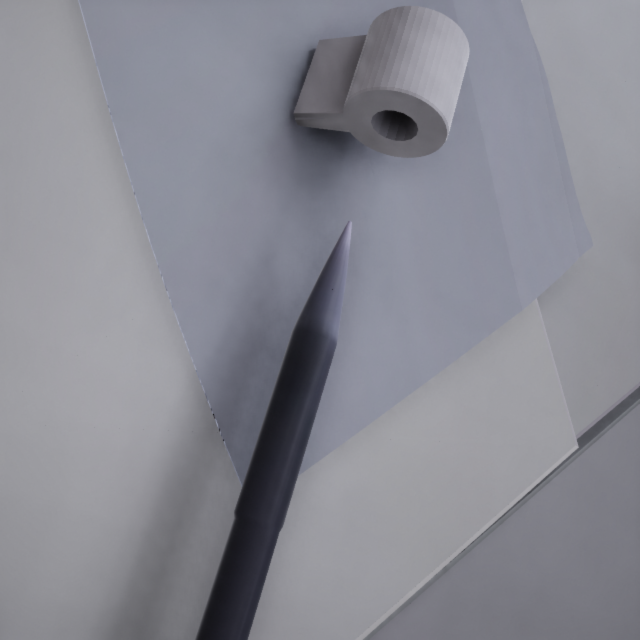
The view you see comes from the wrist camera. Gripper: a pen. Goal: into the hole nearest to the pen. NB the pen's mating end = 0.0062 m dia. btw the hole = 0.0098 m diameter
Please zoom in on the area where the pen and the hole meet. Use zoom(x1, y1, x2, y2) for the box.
zoom(220, 90, 530, 400)
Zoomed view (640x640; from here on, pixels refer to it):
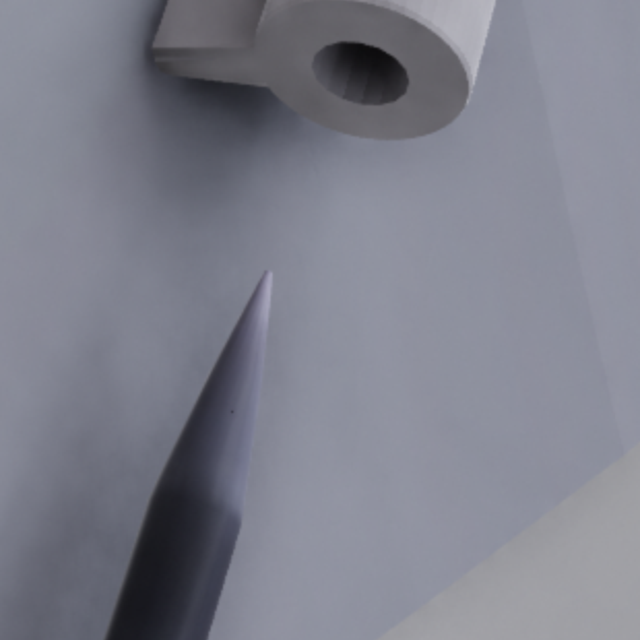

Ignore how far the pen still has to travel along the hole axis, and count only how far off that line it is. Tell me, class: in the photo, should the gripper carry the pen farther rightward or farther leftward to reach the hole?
It should carry it farther rightward.

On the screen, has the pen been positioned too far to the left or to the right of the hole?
It has been positioned too far to the left.

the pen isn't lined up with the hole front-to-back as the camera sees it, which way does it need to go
forward, toward the camera
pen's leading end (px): (268, 272)
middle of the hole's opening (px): (360, 74)
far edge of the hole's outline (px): (351, 102)
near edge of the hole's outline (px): (369, 44)
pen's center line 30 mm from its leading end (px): (182, 556)
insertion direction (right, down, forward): [0.27, -0.91, 0.32]
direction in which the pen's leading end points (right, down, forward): [0.27, -0.91, 0.32]
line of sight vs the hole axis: 55°
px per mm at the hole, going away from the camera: 6.0

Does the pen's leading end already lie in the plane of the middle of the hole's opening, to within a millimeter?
no
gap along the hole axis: 0.0220 m
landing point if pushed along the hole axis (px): (324, 87)
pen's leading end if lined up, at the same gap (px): (304, 264)
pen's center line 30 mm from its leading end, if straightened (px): (182, 557)
